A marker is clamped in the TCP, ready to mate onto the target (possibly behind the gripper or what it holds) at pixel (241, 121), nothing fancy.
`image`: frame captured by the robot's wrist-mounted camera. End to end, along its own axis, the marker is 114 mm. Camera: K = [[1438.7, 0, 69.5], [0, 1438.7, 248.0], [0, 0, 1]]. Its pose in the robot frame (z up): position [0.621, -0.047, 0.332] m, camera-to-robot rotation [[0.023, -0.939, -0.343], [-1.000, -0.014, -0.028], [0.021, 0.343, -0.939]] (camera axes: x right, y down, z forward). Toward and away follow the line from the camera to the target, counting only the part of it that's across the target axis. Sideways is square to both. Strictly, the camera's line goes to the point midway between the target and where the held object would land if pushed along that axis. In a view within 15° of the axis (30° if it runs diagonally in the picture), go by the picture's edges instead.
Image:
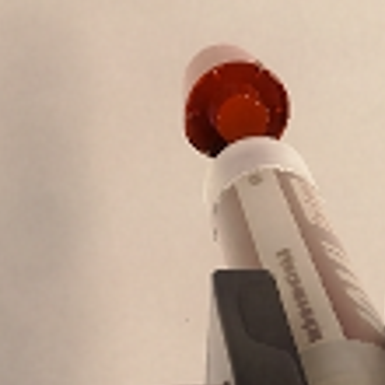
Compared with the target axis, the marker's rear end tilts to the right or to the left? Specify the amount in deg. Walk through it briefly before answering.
Leading end at (256, 187)
50 mm back along its center line: (300, 303)
If it were straight, that would be at (310, 300)
The difference has a component of 9.6 px to the left
At about 7.51 px/mm, that's 9.6 / 7.51 = 1.3 mm
Its rear end leans asin(1.3 / 50) = 1° that way, so its leading end points to the right
Answer: 1 deg left

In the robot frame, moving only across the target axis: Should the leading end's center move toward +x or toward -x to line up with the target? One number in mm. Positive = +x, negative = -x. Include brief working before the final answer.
Move to the right ≈ 2.6 mm, along [0.48, -0.88, 0.00]
Move away from the viewer ≈ -9.0 mm, along [-0.88, -0.48, 0.00]
x: 2.6 × 0.48 + -9.0 × -0.88 = 9.2 mm
Answer: 9.2

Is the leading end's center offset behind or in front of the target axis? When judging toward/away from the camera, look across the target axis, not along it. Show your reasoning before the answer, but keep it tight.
Leading end at (256, 187), target at (241, 121)
Gap along the axis ≈ 8.3 mm
Pushed straight on, it lands at (249, 172)
Its miss has a component of 49.9 px away from the viewer
Scale that way ≈ 5.56 px/mm
Offset = 49.9 / 5.56 = 9.0 mm
Answer: behind

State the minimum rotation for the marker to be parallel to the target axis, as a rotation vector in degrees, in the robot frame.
[1, 1, 0]
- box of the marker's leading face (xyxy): [203, 136, 310, 237]
